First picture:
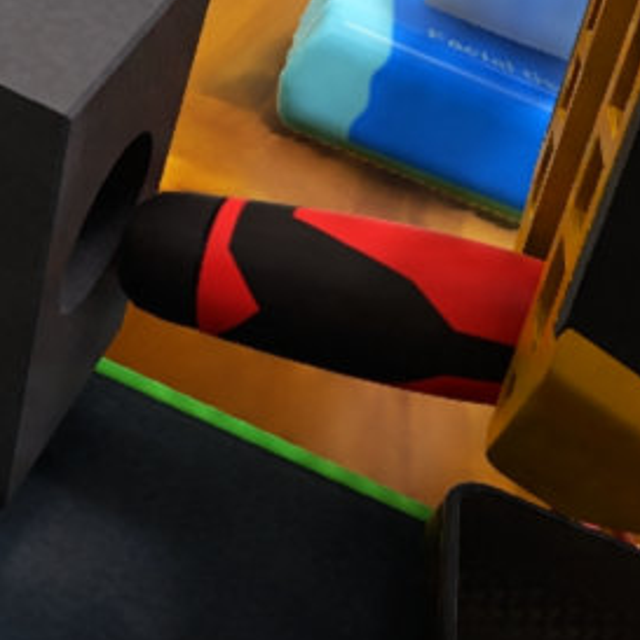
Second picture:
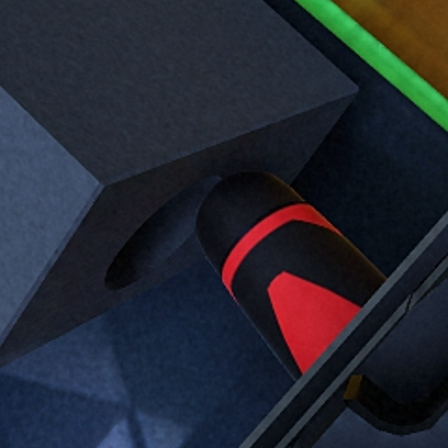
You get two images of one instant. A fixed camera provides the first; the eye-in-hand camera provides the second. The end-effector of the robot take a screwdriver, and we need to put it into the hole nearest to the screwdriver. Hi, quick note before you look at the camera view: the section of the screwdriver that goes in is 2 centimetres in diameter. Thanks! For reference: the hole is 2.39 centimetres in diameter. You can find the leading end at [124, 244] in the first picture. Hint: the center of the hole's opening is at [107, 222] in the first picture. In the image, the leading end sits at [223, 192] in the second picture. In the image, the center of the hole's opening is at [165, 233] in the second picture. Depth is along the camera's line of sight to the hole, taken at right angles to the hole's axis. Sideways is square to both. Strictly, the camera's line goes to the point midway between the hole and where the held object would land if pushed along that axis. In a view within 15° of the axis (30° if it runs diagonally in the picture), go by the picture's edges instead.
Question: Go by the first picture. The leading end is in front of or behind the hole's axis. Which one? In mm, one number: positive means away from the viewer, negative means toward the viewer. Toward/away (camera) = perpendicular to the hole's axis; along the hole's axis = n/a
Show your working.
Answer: The first picture: leading end at [124, 244], hole at [107, 222]
The second picture: leading end at [223, 192], hole at [165, 233]
Let g be the gap along the axis, d the offset away from the first picture's camera, and s the offset downward in the first picture
s ≈ 1.5 mm
In the first picture it looks 3.1 mm out along the axis: 0.98 g + 0.2 d = 3.1
In the second picture it looks -10.8 mm across the axis (down is positive): -0.98 d + 0.18 s = -10.8
Solving: g = 0.9 mm, d = 11.3 mm
Answer: +11.3
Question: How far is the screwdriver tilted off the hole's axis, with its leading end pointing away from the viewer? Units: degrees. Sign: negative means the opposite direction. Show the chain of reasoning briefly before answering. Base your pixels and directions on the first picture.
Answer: If it were straight, the screwdriver would be seen about 80° from end-on
It's seen about 72° from end-on
Its tail end leans 80 - 72 = 8° toward the viewer, so its leading end points away from the viewer
Answer: +8
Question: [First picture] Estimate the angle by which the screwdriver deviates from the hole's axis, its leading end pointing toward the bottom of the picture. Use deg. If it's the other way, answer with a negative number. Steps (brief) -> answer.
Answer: Leading end at [124, 244]
50 mm back along its center line: [505, 331]
If it were straight, that would be at [471, 407]
The difference has a component of 81.1 px toward the top of the picture
At about 7.86 px/mm, that's 81.1 / 7.86 = 10.3 mm
Its tail end leans asin(10.3 / 50) = 12° that way, so its leading end points toward the bottom of the picture
Answer: +12
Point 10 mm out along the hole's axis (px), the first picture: [183, 258]
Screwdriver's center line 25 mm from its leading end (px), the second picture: [317, 300]
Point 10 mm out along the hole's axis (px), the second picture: [210, 276]
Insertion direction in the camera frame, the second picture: [-0.74, -0.65, 0.16]
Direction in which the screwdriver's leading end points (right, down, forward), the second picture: [-0.67, -0.63, 0.39]
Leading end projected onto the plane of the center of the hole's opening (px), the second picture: [219, 188]
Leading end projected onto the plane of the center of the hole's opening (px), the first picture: [118, 241]
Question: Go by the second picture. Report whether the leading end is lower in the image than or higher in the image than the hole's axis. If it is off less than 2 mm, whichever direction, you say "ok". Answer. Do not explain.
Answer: Higher
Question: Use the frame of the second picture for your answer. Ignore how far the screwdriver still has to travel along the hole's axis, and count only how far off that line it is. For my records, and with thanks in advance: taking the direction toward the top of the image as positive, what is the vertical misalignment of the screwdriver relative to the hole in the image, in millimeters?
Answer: +10.7 mm
